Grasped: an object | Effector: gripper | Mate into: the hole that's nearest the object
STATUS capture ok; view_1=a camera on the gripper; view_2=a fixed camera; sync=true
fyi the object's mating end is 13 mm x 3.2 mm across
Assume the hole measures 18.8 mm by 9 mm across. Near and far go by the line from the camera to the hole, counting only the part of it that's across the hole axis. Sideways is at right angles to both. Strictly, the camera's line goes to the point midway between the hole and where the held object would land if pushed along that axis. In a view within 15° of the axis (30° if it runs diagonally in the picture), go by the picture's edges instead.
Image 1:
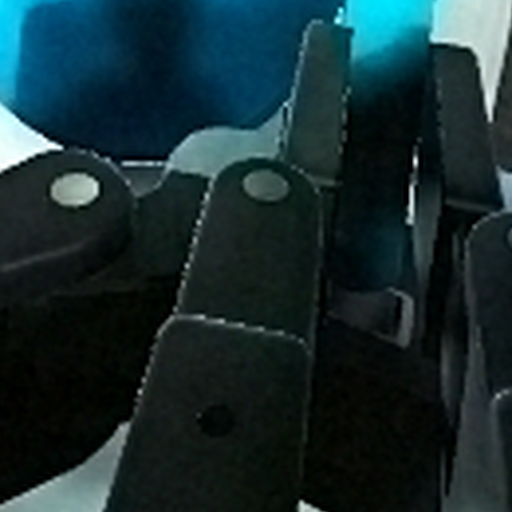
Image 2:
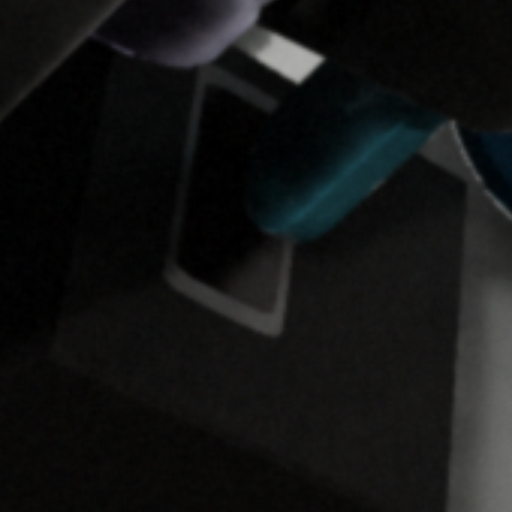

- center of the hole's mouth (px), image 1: [344, 294]
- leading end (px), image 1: [356, 287]
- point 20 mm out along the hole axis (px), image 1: [377, 191]
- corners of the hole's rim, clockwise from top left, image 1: [294, 251], [404, 297], [398, 340], [281, 291]
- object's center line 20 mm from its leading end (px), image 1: [368, 178]
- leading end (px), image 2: [257, 207]
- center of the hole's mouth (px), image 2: [239, 196]
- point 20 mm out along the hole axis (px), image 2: [413, 68]
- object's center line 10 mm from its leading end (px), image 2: [343, 128]
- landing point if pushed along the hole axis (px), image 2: [246, 216]
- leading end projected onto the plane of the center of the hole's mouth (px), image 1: [354, 294]

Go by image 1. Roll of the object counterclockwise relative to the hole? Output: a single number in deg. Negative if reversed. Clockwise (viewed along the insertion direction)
5

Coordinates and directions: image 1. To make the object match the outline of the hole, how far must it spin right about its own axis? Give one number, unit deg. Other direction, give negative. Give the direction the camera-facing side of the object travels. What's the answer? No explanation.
-5

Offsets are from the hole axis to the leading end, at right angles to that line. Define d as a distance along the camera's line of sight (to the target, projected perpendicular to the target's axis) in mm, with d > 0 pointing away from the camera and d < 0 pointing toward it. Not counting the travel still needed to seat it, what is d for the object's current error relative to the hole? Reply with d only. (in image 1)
0.9

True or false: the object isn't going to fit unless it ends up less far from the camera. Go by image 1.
True

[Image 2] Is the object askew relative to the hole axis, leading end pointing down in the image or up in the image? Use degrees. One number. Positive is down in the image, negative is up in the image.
6

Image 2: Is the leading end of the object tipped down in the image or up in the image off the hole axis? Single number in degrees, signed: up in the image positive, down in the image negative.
-6
